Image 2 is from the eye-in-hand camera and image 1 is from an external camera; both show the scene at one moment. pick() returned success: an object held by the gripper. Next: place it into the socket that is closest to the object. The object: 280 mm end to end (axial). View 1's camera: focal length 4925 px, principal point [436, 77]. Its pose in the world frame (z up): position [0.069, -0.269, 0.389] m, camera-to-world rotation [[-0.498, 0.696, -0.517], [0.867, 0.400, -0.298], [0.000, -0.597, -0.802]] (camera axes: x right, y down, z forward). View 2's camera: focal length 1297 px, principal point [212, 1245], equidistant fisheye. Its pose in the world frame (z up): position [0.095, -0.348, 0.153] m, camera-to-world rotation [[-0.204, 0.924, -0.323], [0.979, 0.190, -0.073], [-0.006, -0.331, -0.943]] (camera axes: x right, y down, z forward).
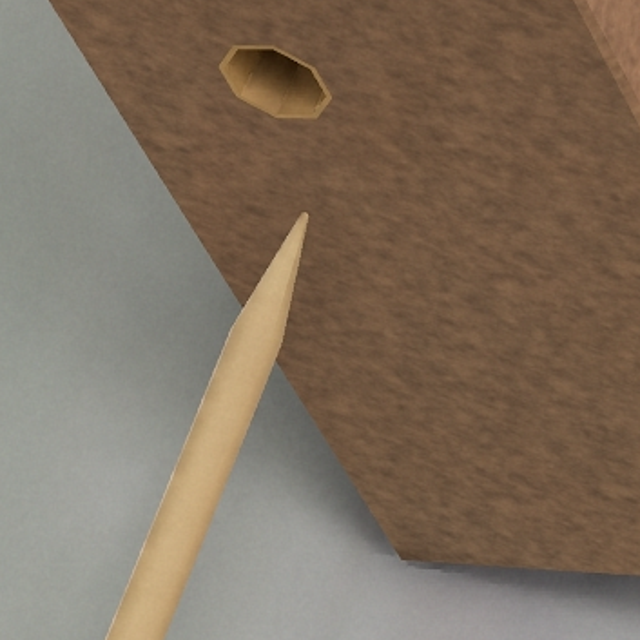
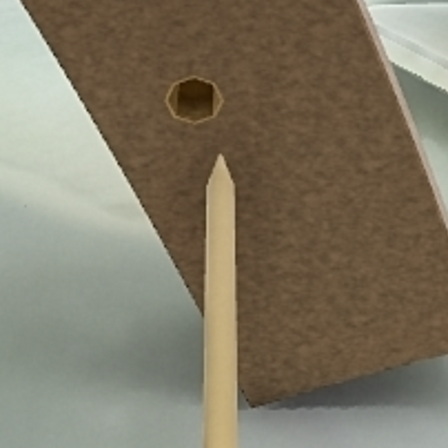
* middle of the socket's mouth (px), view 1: [275, 82]
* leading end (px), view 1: [305, 214]
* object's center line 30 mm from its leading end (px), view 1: [180, 525]
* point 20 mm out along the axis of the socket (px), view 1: [188, 274]
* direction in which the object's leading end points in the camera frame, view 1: [0.31, -0.80, 0.51]
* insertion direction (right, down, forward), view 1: [0.32, -0.76, 0.56]
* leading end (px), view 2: [220, 155]
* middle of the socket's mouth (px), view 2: [194, 100]
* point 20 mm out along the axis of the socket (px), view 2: [191, 139]
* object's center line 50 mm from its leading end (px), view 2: [220, 302]
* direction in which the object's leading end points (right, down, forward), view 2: [0.00, -0.97, 0.26]
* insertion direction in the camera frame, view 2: [0.01, -0.94, 0.33]
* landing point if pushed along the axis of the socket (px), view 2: [220, 144]
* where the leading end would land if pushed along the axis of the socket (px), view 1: [328, 161]

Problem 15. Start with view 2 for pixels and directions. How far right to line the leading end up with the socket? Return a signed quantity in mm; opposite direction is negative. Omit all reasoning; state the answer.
-4.8

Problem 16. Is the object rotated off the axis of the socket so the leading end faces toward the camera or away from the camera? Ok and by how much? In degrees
toward, 4.2°

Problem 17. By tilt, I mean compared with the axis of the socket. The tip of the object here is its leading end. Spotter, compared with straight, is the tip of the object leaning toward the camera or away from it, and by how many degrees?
Toward the camera, 4.2°

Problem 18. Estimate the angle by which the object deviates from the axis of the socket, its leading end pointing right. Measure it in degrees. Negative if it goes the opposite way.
-0.6

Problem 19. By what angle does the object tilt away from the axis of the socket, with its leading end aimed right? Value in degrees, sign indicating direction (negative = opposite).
-0.6

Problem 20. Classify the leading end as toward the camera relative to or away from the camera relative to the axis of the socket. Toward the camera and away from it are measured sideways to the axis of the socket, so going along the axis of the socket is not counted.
away

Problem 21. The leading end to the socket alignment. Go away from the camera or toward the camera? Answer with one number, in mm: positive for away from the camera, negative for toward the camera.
-8.8

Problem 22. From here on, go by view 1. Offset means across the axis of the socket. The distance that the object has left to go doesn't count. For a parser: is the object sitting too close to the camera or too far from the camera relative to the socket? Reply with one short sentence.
It is too far from the camera.

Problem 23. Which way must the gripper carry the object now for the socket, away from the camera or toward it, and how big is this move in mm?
Toward the camera, 7.6 mm.
